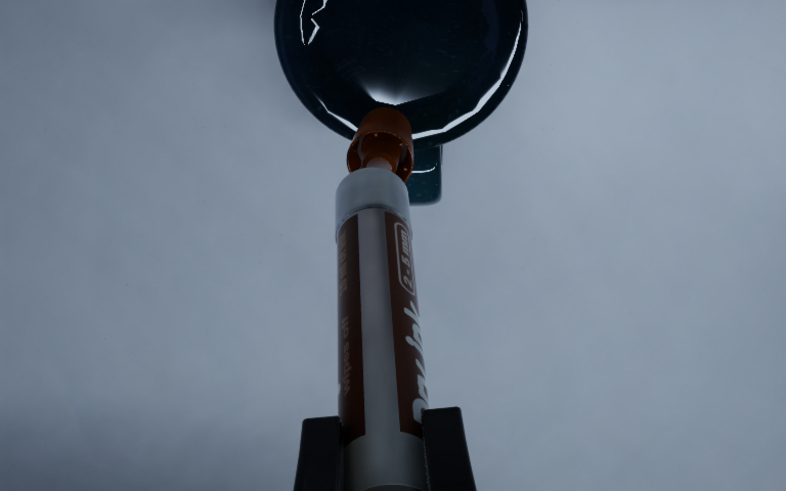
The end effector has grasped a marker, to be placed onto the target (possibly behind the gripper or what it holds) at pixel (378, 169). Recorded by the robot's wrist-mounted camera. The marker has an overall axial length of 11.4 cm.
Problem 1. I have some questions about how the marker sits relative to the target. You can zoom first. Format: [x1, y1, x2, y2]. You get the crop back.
[290, 130, 450, 290]
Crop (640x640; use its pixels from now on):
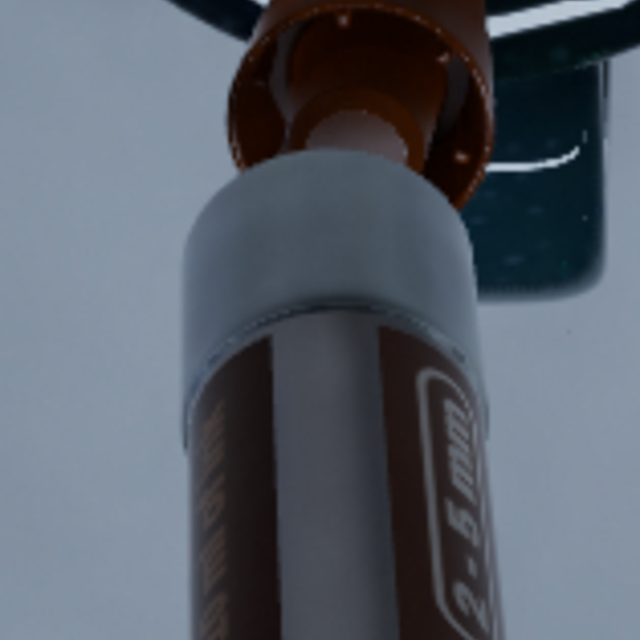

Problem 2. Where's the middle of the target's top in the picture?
[353, 158]

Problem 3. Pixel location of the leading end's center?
[326, 267]

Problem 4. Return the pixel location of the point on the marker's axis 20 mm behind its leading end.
[338, 470]

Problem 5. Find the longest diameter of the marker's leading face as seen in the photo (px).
292

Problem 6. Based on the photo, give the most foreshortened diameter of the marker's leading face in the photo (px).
237

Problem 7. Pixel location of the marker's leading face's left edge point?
[182, 251]

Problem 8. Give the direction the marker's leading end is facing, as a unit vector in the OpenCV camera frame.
[-0.05, -0.62, 0.78]

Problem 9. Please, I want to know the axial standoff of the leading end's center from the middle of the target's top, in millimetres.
17

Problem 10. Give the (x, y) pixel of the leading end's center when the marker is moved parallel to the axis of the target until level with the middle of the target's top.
[348, 159]

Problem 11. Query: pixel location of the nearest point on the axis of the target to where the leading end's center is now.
[332, 266]

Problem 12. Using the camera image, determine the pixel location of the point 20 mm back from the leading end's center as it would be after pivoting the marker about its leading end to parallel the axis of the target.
[297, 414]

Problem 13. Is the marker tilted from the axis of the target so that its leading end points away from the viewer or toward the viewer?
toward

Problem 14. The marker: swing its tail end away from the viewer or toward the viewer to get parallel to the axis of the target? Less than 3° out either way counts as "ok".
toward
